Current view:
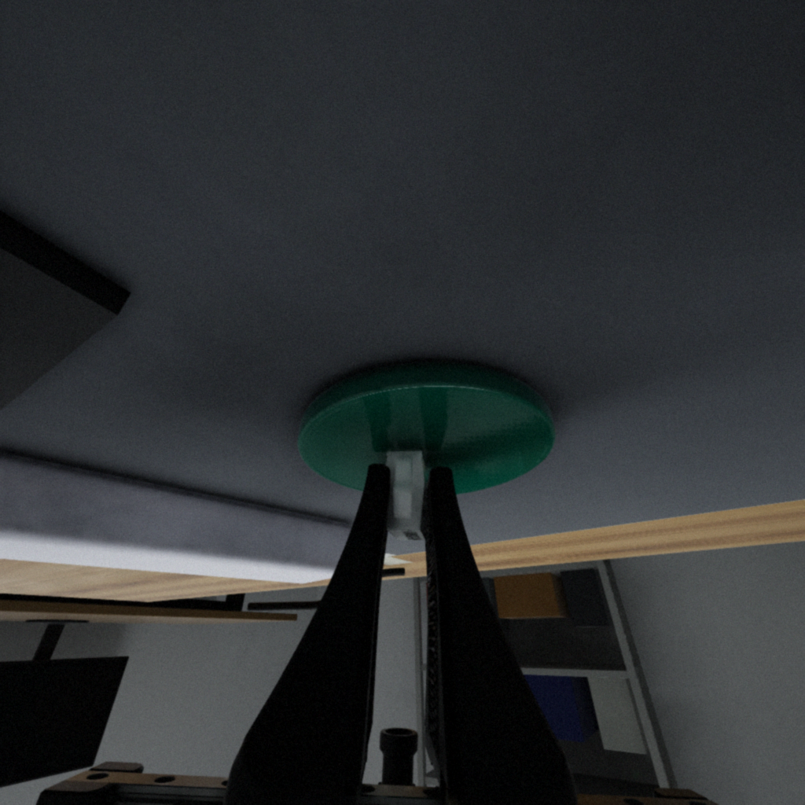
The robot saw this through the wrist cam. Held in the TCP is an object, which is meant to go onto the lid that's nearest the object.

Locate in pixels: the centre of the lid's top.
[424, 457]
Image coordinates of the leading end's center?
[408, 462]
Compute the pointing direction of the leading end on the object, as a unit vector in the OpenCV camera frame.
[-0.01, -0.88, 0.48]
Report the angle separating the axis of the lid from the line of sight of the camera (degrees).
66
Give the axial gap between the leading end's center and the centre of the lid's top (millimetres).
1.4
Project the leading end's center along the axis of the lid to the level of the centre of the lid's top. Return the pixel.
[408, 458]
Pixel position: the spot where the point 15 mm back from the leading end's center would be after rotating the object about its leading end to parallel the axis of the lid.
[409, 505]
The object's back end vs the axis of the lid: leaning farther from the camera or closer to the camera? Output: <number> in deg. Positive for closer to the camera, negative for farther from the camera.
-5
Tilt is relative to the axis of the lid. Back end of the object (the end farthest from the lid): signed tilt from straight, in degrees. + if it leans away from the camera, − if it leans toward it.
5°
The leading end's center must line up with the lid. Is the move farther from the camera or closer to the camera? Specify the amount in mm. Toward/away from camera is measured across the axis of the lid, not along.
0.5 mm closer
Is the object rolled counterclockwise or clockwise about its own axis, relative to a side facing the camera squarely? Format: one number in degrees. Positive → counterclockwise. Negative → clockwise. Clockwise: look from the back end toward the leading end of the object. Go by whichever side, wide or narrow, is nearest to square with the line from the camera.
6
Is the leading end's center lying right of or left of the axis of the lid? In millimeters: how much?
5.8 mm left
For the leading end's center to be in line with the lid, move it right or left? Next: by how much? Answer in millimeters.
5.8 mm right
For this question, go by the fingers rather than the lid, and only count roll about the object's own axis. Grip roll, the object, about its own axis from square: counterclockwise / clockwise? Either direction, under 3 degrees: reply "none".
Counterclockwise
